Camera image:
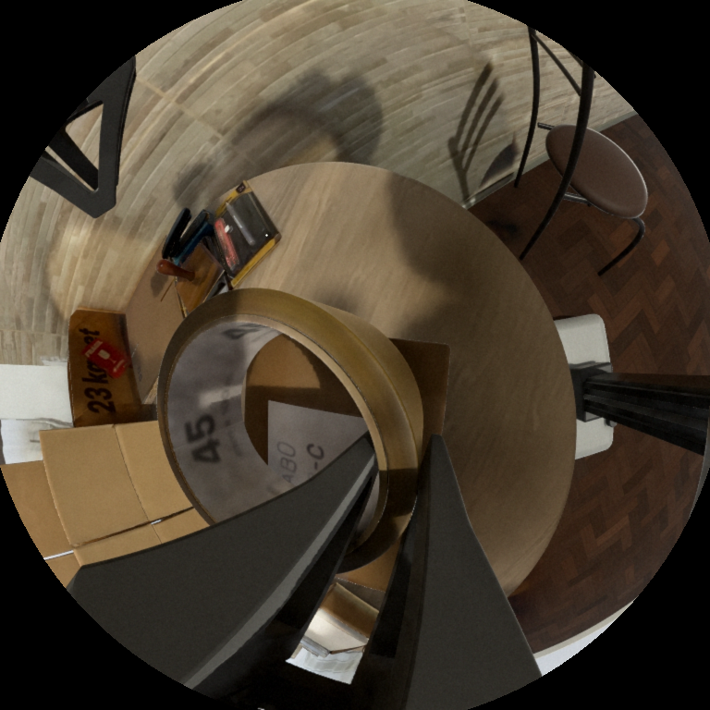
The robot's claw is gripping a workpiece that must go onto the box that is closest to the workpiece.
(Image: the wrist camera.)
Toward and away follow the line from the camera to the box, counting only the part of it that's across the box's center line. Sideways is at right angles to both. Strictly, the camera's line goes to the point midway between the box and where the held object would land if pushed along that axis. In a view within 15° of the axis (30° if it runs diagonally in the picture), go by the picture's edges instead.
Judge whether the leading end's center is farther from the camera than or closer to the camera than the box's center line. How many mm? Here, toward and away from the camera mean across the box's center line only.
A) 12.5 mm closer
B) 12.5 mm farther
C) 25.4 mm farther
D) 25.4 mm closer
D
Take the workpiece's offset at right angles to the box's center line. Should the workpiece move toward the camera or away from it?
away
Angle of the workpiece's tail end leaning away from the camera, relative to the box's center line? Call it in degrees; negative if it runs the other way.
-1
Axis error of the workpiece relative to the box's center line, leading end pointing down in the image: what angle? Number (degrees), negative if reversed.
-8
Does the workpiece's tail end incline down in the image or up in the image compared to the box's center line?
down
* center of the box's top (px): (319, 479)
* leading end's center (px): (310, 417)
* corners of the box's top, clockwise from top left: (249, 331), (449, 346), (396, 597), (249, 539)
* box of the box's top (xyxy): [249, 331, 449, 597]
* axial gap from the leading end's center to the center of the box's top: 15.5 mm
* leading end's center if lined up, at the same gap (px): (303, 491)
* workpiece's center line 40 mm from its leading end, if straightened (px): (242, 439)
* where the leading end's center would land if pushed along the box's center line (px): (326, 411)
